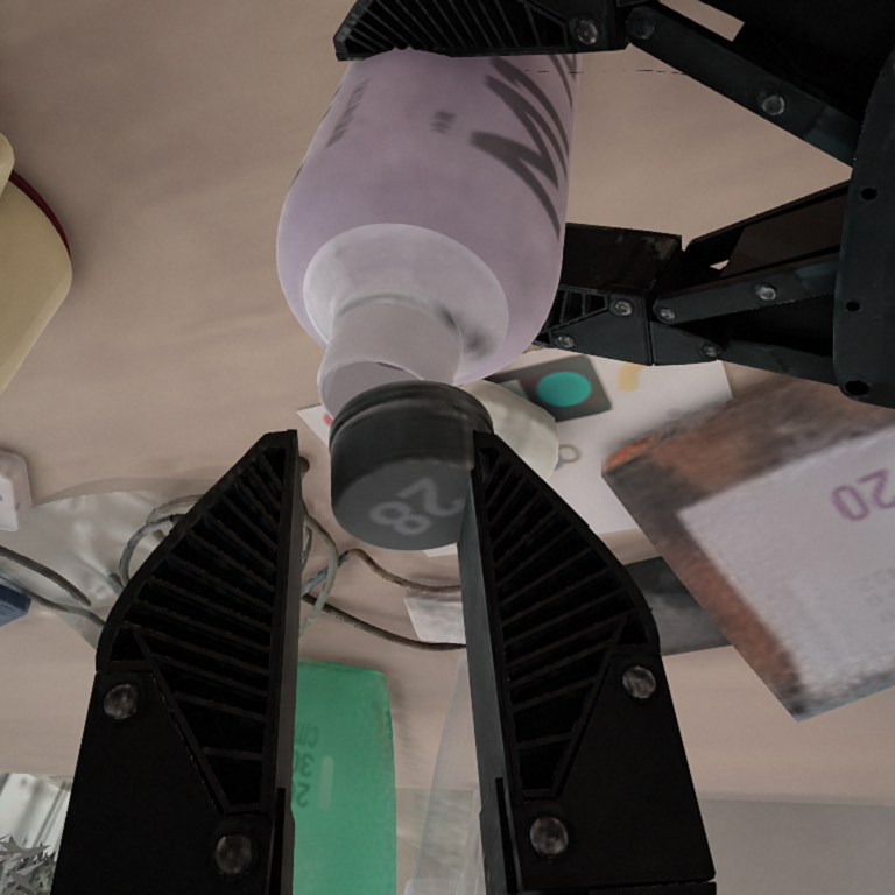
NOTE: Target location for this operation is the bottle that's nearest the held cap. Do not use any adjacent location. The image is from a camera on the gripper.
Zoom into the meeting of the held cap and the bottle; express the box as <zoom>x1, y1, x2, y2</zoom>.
<zoom>280, 300, 570, 590</zoom>
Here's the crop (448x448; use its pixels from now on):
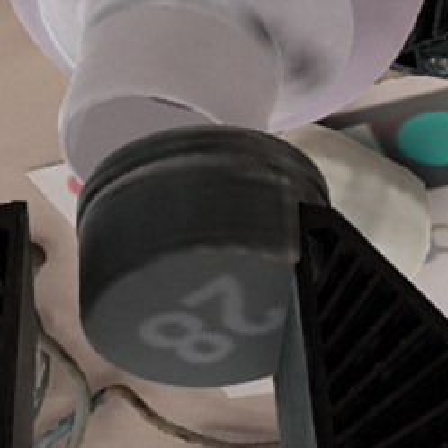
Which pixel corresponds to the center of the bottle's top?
(155, 159)
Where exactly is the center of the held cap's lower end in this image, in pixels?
(203, 207)
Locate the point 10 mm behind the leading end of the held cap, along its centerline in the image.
(208, 274)
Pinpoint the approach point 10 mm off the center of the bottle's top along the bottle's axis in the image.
(138, 222)
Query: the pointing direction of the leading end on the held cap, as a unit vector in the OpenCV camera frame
[-0.08, -0.79, 0.61]
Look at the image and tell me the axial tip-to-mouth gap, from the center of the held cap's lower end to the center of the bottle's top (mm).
3.9
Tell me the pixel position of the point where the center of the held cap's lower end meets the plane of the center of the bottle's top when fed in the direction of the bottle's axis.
(209, 183)
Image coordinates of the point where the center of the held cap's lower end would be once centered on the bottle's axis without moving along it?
(149, 183)
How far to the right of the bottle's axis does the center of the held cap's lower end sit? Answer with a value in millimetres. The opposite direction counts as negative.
7.1
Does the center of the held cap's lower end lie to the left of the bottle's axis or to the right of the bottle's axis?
right
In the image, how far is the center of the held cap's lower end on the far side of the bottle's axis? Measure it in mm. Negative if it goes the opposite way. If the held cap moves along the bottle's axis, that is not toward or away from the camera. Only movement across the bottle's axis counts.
2.0
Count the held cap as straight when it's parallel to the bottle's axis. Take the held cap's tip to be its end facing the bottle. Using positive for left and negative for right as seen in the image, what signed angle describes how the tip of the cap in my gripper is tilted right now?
13°
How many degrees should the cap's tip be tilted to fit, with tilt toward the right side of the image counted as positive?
13°
